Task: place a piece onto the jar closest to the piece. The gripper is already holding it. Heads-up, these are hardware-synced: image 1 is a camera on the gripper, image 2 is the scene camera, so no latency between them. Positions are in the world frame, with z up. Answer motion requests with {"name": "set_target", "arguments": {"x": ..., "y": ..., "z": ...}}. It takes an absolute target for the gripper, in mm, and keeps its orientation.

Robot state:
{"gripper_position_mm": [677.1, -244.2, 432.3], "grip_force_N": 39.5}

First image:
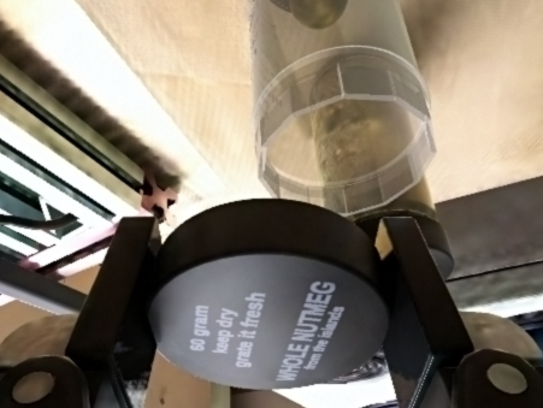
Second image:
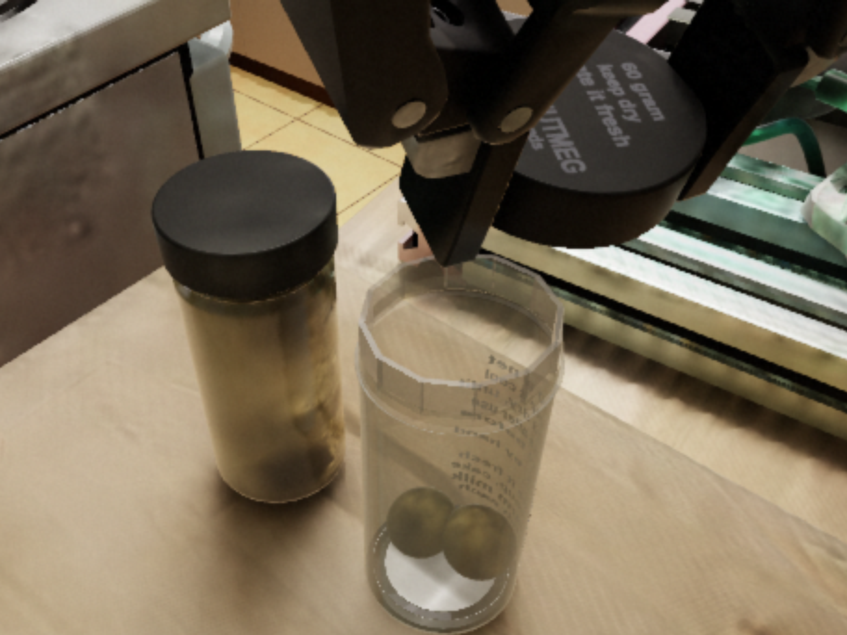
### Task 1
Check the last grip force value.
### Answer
39.5 N
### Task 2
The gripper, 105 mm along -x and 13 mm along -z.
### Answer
{"name": "set_target", "arguments": {"x": 572.1, "y": -244.2, "z": 419.3}}
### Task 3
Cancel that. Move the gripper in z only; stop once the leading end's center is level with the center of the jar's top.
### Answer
{"name": "set_target", "arguments": {"x": 677.1, "y": -244.2, "z": 401.7}}
